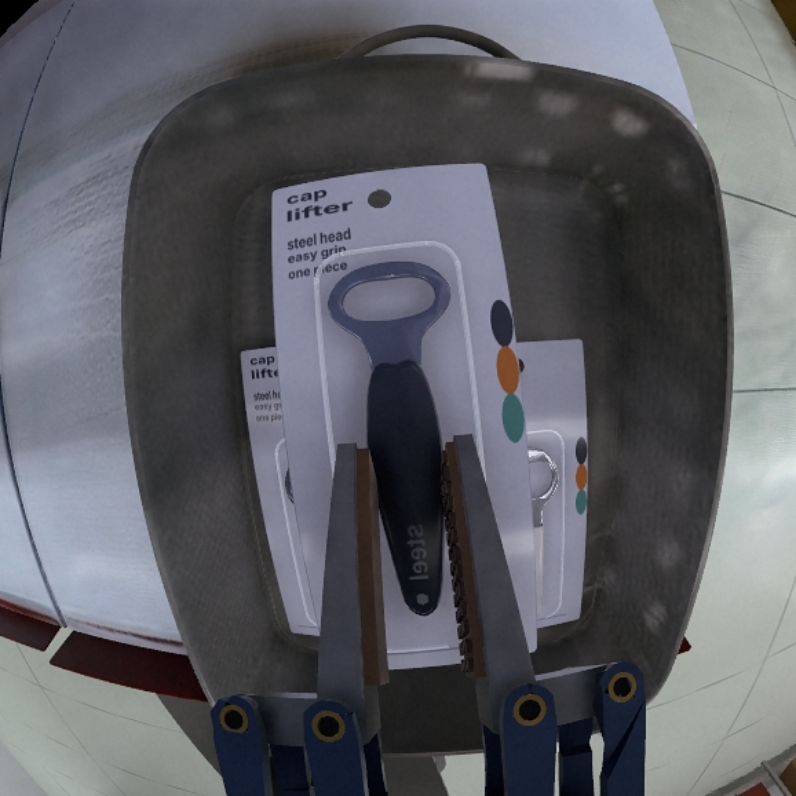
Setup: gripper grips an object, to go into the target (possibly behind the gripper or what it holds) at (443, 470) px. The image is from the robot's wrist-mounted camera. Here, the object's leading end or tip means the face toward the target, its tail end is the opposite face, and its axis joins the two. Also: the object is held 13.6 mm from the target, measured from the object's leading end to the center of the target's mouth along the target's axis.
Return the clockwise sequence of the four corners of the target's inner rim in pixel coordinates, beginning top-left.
[151, 111], [696, 110], [646, 717], [231, 737]
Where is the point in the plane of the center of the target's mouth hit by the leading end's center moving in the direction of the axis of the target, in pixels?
[403, 413]
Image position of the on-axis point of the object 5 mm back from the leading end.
[401, 419]
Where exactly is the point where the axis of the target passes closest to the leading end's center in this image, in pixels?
[446, 483]
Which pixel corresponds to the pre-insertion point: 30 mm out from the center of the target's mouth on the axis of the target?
[451, 502]
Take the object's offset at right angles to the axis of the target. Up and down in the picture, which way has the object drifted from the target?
Up
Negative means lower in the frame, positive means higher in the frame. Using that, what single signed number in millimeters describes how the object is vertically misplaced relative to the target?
+19 mm
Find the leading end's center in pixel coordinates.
[402, 419]
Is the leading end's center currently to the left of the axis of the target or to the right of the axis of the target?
left
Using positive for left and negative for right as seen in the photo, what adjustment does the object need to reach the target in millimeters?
-13 mm
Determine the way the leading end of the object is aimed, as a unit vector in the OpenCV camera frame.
[-0.01, -0.06, 1.00]
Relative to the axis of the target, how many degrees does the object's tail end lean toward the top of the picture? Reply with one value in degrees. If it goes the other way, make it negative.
8
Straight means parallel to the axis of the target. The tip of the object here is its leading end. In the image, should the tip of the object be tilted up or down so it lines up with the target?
up
